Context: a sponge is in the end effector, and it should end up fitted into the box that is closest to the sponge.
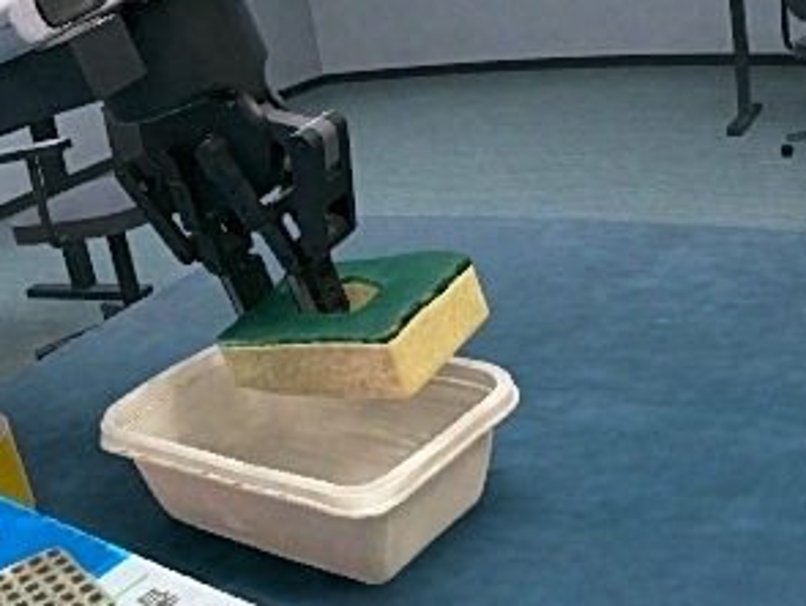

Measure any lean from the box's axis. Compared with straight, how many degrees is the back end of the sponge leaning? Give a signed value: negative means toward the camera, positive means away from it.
-4°
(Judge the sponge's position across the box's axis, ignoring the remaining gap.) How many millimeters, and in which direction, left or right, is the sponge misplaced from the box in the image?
31.2 mm, right
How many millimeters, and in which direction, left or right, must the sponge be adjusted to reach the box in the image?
31.2 mm, left
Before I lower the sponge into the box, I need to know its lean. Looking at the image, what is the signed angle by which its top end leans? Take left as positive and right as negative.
12°
